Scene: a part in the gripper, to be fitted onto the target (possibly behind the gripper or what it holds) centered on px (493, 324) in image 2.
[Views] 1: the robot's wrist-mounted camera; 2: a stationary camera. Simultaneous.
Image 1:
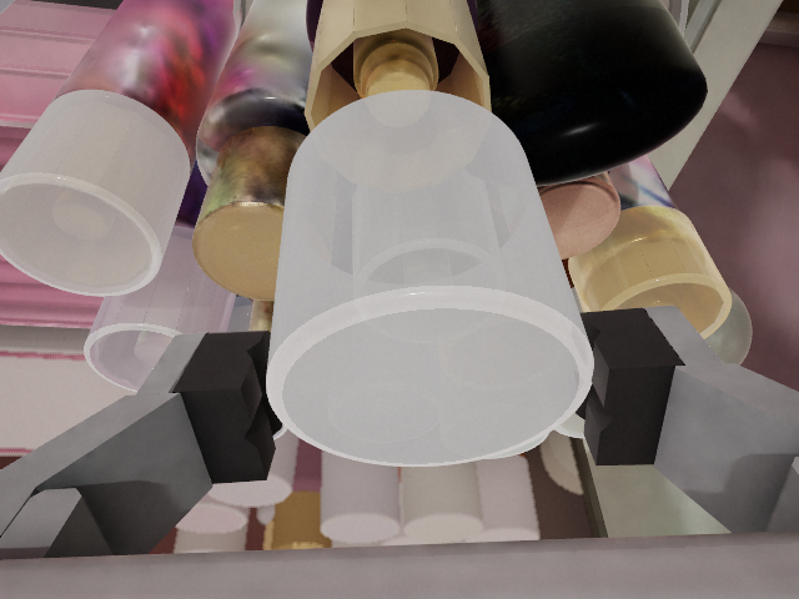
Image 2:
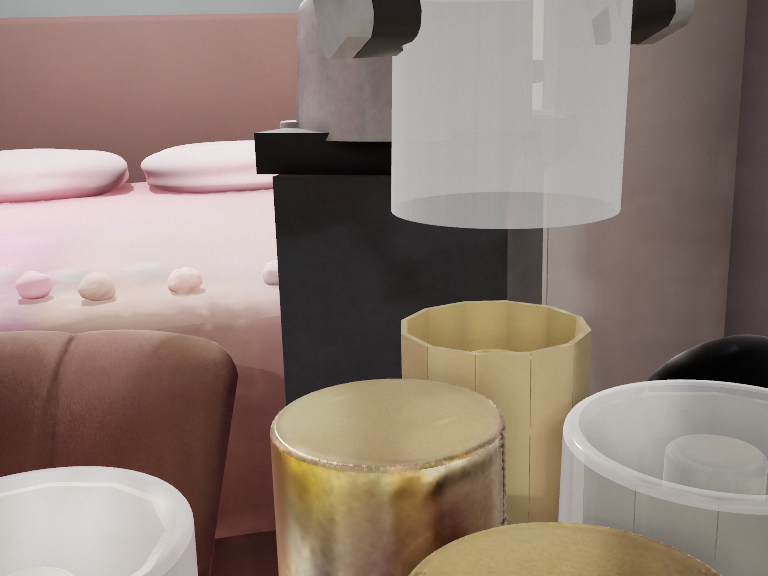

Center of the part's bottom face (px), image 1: (409, 202)
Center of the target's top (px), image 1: (399, 118)
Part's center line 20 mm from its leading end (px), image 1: (415, 274)
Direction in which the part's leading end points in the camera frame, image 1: [-0.04, -0.76, 0.65]
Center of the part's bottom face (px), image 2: (503, 209)
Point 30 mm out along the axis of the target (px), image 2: (493, 192)
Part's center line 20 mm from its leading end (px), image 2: (505, 115)
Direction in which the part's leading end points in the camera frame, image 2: [0.02, 0.97, 0.25]
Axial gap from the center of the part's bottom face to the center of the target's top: 27 mm
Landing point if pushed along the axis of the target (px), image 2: (503, 327)
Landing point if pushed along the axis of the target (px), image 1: (403, 129)
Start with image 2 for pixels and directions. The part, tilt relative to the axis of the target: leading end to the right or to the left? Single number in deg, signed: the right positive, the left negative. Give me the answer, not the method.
-1
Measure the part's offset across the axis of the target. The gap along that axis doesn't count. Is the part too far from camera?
No
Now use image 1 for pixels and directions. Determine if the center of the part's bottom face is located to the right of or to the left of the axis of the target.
Right
